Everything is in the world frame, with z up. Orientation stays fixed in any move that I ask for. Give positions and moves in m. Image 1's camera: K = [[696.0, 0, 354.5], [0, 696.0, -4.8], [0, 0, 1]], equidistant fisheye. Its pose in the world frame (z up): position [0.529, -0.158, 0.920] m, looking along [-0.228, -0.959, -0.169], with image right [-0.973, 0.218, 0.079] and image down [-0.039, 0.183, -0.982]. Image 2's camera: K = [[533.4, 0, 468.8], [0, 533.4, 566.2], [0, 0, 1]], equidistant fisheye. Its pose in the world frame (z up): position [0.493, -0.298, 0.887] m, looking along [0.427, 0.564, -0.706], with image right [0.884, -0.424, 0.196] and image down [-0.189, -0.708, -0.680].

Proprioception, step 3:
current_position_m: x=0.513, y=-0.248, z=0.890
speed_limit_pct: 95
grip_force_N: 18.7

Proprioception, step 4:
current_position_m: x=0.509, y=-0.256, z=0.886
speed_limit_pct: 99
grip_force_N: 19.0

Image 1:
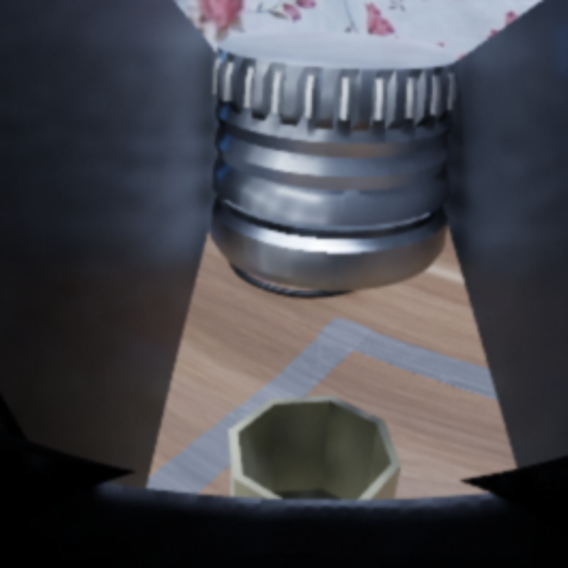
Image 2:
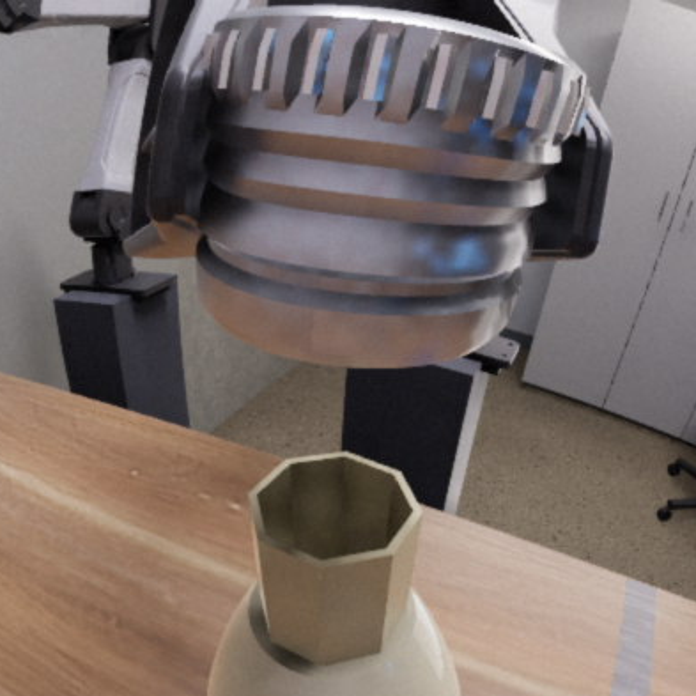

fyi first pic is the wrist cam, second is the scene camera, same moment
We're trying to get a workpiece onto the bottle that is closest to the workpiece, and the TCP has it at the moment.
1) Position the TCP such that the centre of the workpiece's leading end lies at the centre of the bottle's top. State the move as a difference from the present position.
x=0.001, y=0.007, z=-0.036
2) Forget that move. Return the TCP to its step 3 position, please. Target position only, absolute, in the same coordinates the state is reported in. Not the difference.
x=0.513, y=-0.248, z=0.890
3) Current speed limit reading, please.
99%
